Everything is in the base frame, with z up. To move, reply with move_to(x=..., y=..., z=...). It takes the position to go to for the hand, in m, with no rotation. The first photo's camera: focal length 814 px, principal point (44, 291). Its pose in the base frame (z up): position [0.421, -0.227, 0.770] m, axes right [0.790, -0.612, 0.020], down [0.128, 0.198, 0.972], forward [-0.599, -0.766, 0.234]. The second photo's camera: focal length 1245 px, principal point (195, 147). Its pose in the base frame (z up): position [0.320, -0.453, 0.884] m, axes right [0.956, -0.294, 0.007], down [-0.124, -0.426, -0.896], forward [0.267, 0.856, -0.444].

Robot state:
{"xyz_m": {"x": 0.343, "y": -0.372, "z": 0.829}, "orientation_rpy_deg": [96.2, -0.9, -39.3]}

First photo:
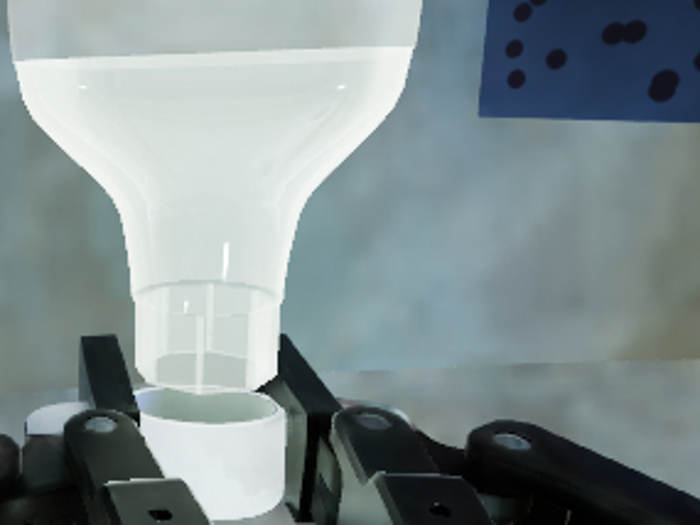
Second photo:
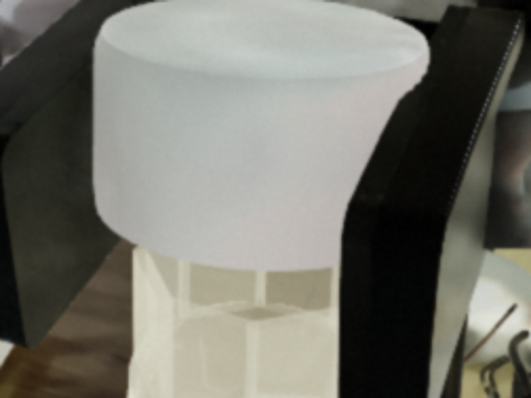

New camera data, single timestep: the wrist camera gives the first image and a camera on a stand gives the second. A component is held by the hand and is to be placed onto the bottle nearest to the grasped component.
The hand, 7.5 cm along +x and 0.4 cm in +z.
move_to(x=0.418, y=-0.372, z=0.833)
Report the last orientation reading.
[96.2, -0.9, -39.3]
